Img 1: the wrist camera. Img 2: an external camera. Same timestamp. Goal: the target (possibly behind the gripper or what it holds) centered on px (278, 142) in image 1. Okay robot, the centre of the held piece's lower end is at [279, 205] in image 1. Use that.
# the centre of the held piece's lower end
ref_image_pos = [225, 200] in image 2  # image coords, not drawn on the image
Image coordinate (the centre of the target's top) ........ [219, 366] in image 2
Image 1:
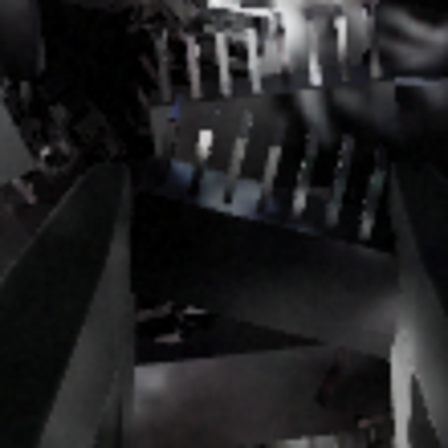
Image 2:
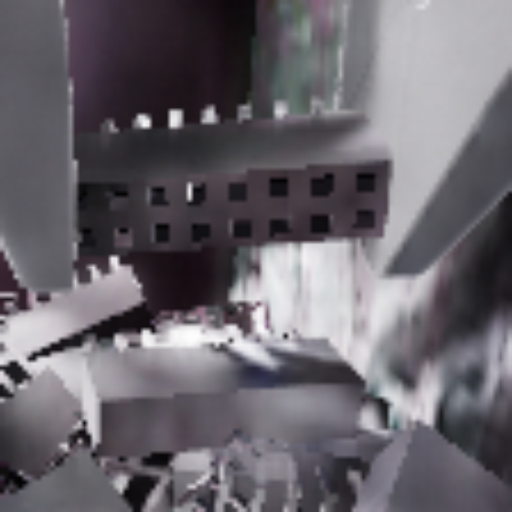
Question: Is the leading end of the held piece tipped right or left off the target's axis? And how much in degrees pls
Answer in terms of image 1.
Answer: right, 10 deg

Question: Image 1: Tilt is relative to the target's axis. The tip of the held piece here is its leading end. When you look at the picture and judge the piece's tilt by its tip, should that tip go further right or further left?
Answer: The tip should go further left.

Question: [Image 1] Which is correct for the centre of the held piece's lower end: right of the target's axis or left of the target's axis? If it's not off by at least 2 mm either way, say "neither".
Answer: neither

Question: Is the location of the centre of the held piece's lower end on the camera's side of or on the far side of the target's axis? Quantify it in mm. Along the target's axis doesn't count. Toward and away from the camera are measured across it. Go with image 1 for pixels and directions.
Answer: camera's side, 0.2 mm

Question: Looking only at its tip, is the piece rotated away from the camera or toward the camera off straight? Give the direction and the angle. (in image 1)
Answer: Toward the camera, 7°

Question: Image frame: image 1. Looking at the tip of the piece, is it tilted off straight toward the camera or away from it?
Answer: Toward

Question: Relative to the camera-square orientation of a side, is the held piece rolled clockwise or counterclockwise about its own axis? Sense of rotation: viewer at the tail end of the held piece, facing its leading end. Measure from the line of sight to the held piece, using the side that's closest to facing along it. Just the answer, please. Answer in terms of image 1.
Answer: clockwise

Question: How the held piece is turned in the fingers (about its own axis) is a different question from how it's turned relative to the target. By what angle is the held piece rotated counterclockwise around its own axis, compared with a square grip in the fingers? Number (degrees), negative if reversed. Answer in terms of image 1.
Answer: -12

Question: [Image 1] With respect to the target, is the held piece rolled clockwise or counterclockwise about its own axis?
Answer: clockwise
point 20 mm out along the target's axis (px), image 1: [290, 248]
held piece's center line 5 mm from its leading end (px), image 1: [271, 242]
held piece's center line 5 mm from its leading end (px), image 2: [222, 129]
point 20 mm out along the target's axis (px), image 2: [241, 92]
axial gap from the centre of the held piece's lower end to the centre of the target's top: 12.9 mm
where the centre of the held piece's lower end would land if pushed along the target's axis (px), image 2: [213, 365]
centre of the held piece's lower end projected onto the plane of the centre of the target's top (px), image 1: [272, 141]

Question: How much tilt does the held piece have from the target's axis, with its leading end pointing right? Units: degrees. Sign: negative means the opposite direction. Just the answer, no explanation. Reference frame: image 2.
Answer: 7

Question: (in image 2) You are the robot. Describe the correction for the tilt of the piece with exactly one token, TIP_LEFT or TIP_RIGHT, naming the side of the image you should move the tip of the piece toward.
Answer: TIP_LEFT
